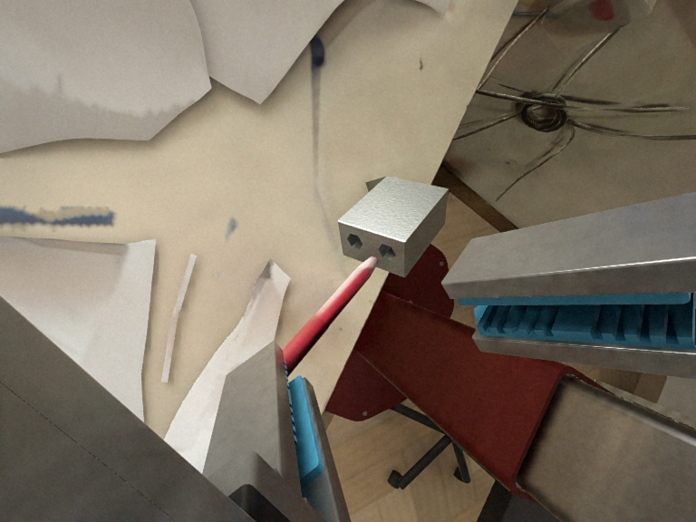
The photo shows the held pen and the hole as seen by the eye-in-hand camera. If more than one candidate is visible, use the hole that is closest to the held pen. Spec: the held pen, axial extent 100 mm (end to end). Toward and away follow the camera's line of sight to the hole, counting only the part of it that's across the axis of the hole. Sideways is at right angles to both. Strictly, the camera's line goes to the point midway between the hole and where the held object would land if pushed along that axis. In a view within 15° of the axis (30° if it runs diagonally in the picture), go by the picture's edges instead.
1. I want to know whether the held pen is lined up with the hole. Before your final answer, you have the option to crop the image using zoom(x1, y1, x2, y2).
zoom(310, 220, 410, 320)
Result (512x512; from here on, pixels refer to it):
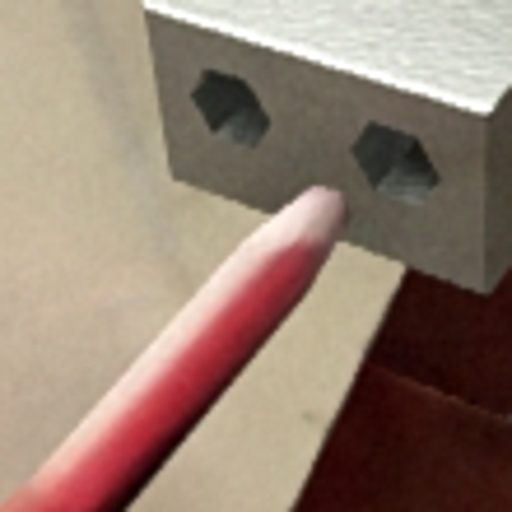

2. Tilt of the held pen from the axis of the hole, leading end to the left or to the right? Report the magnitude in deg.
0°

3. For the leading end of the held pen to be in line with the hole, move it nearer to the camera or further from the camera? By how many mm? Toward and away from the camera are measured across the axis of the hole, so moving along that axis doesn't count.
6.6 mm nearer

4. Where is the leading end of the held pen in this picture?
(342, 192)

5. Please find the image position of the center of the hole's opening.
(394, 164)

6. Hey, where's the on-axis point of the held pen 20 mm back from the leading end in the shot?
(241, 309)

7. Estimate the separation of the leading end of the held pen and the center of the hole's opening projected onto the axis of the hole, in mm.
2.1

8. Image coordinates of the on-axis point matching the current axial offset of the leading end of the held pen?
(384, 176)

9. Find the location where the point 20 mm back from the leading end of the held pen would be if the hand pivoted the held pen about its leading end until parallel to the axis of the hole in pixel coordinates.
(240, 309)

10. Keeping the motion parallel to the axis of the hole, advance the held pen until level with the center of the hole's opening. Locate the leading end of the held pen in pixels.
(352, 180)

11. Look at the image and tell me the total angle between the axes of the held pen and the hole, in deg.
1
